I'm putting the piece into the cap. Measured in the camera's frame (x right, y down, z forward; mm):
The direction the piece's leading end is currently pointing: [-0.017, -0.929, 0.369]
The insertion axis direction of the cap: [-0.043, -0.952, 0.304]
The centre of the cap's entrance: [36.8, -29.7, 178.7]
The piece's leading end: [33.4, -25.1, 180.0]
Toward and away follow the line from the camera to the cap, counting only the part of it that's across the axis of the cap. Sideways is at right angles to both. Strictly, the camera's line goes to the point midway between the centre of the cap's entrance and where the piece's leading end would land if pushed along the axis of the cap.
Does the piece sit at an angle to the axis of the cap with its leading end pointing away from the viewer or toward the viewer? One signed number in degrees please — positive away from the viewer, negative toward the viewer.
4
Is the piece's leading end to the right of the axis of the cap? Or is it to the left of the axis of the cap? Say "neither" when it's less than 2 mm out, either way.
Left
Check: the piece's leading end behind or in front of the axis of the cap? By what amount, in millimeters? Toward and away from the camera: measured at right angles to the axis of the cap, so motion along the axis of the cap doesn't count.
Behind, 2 mm
